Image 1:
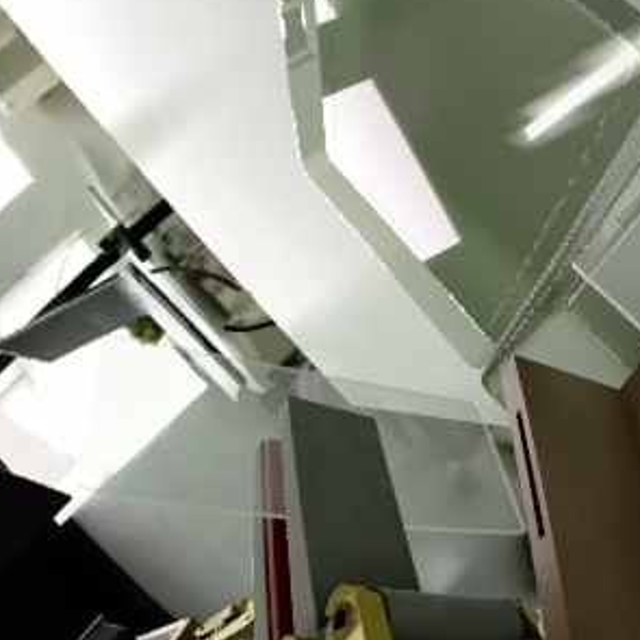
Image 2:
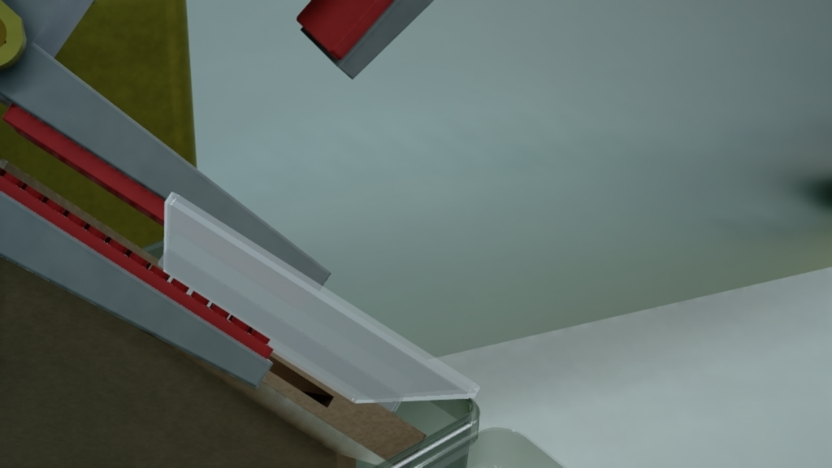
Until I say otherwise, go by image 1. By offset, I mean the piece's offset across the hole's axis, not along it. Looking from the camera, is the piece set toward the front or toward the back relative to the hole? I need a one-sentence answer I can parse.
It is set toward the back.
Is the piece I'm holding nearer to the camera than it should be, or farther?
It's farther than it should be.
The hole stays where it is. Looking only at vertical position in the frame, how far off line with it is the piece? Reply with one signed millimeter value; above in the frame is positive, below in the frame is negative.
-0.6 mm
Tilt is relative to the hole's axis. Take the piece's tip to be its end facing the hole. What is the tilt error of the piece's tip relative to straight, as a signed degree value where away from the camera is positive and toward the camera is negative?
+12°
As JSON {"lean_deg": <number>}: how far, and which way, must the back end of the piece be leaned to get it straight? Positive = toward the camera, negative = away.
{"lean_deg": -12}
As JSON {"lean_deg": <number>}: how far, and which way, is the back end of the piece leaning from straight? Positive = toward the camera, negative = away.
{"lean_deg": 12}
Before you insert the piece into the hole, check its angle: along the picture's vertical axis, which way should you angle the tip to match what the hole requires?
Down
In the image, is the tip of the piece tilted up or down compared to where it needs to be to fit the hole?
up
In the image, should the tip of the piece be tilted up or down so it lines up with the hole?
down
